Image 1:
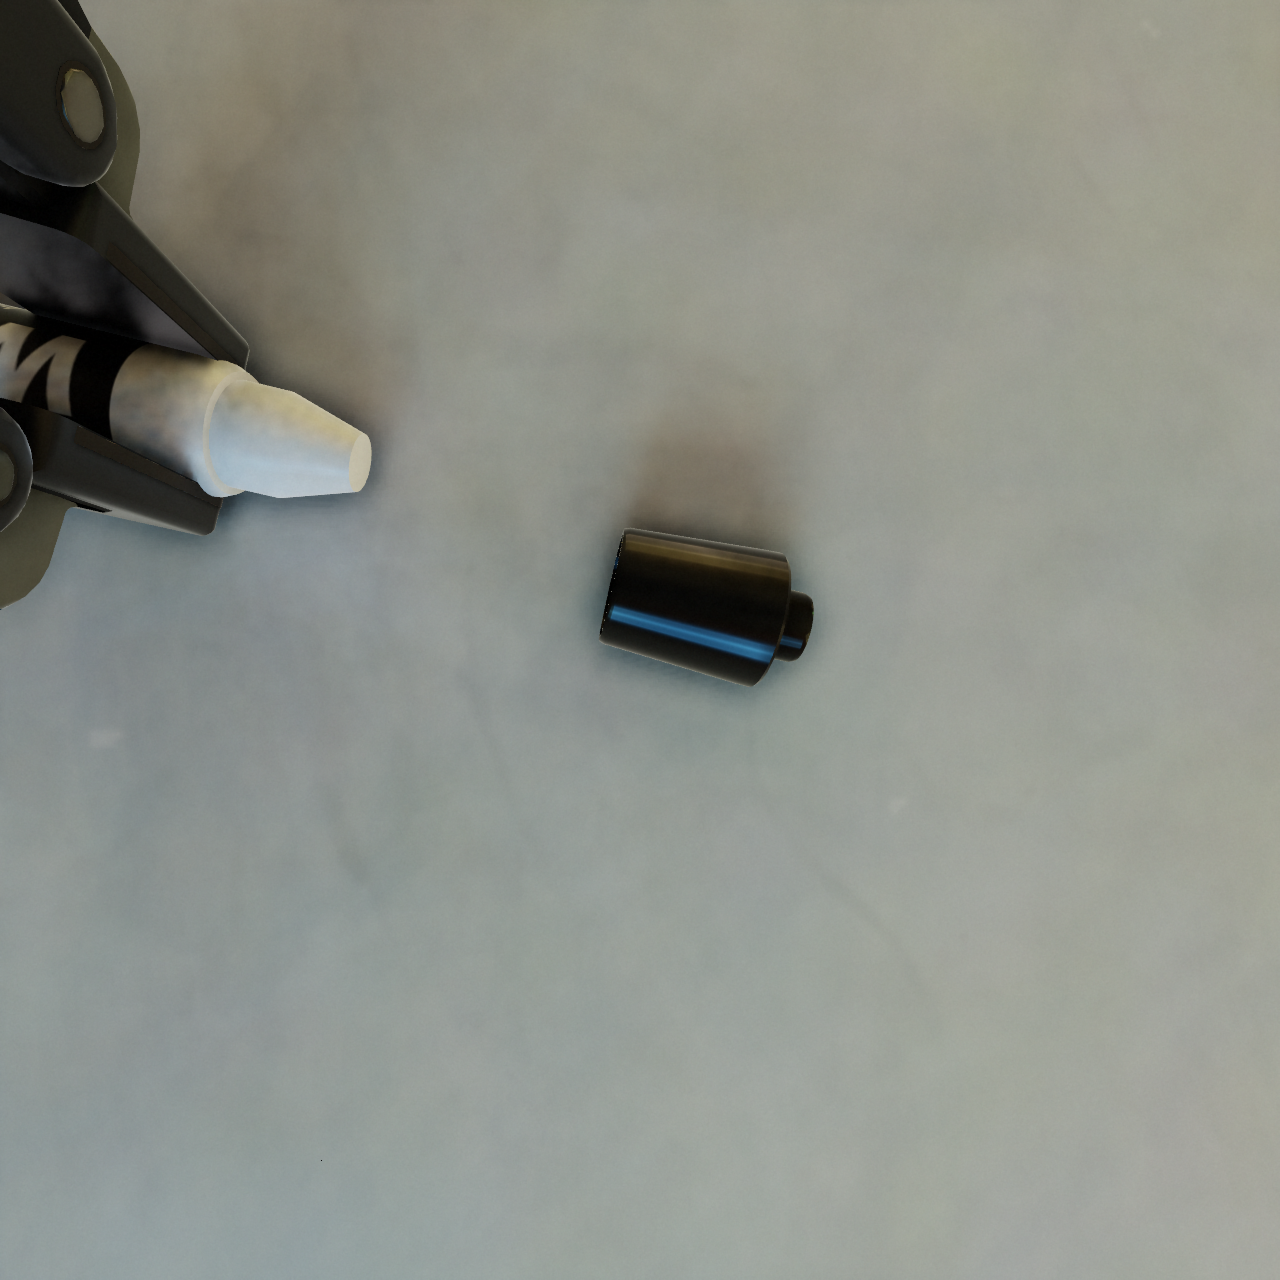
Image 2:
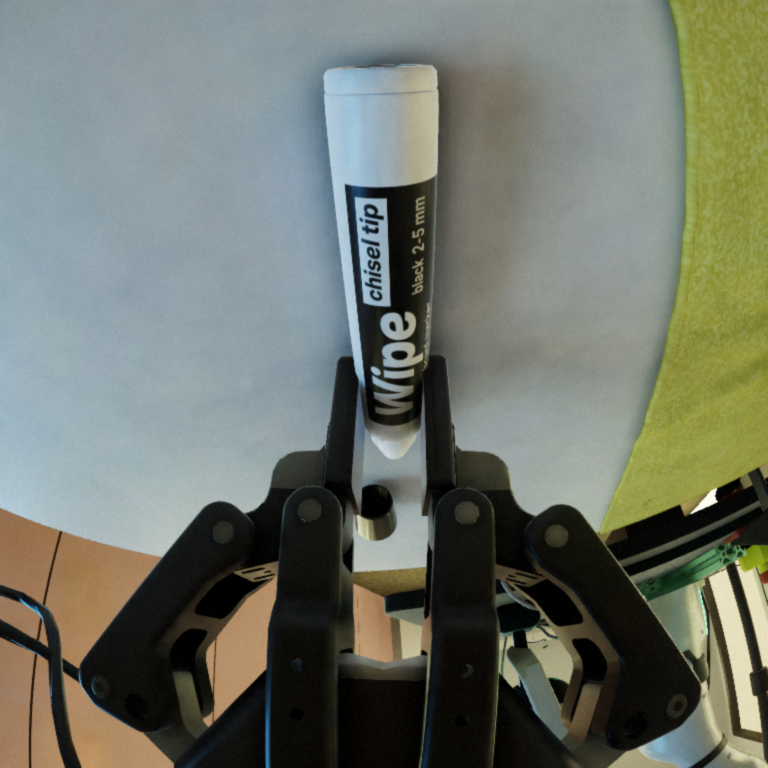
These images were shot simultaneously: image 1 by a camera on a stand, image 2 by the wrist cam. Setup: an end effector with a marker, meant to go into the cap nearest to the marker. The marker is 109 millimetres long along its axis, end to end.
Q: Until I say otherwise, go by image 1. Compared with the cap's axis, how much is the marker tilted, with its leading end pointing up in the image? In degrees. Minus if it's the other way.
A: 0

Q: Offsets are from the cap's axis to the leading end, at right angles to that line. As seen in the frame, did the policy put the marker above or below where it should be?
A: Above

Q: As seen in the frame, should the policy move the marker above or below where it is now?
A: Below

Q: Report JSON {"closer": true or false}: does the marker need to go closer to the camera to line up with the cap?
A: {"closer": true}

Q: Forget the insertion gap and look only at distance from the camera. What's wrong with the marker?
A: Too far from the camera.
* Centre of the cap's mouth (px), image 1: (611, 584)
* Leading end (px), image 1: (360, 463)
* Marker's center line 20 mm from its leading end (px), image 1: (211, 427)
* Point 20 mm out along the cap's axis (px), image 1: (469, 552)
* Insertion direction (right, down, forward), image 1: [0.97, 0.22, 0.09]
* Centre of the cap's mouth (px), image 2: (373, 501)
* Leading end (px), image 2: (394, 448)
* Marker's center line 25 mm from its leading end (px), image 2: (392, 401)
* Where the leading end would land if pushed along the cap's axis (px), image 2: (394, 497)
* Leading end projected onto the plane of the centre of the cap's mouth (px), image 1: (624, 526)

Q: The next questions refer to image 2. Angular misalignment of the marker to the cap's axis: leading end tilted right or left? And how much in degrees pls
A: 0 deg

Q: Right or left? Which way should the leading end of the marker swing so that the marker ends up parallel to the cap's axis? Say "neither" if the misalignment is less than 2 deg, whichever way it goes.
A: neither

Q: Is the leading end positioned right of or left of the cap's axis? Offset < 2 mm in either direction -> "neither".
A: Right

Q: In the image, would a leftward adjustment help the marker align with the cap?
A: Yes
